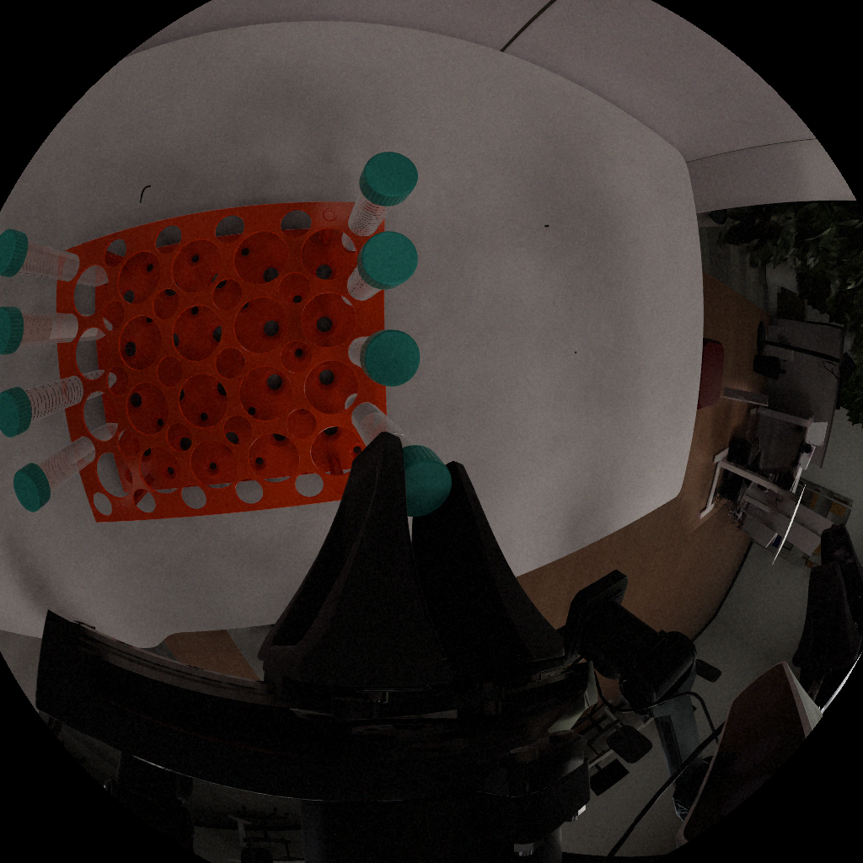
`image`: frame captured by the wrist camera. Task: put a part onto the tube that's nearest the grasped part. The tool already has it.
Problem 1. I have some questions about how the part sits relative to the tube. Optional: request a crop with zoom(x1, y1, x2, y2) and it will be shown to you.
zoom(340, 410, 470, 540)
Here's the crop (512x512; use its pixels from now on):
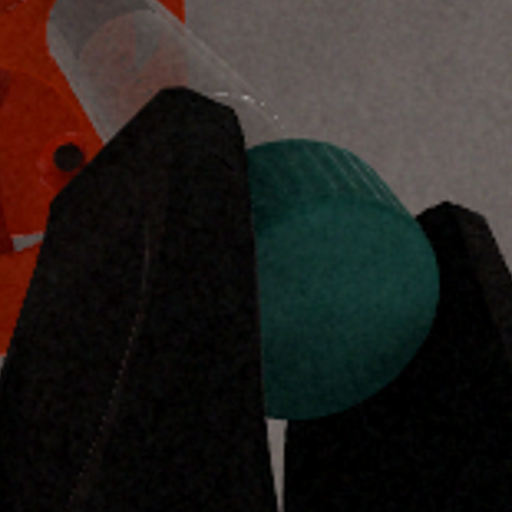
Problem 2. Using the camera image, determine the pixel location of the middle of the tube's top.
(215, 166)
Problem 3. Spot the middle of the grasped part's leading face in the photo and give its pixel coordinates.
(278, 251)
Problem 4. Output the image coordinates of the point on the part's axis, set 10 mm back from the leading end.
(318, 313)
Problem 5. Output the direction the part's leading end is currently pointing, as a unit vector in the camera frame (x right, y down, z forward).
[-0.37, -0.38, 0.85]
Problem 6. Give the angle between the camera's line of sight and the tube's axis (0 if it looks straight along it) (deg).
24°
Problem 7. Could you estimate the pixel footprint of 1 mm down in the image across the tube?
9.4
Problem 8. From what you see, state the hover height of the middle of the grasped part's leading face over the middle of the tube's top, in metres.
0.0214 m
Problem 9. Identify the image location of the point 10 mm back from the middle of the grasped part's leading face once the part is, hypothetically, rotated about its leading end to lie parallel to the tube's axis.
(317, 299)
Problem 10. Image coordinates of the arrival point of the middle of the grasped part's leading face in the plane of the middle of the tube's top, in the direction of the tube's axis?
(214, 170)
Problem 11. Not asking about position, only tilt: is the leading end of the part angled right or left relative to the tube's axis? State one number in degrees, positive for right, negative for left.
-1
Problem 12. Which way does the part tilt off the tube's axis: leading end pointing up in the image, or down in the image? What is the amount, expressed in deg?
Up, 7°
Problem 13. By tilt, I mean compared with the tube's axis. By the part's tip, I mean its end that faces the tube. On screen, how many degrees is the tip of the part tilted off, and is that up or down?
7°, up
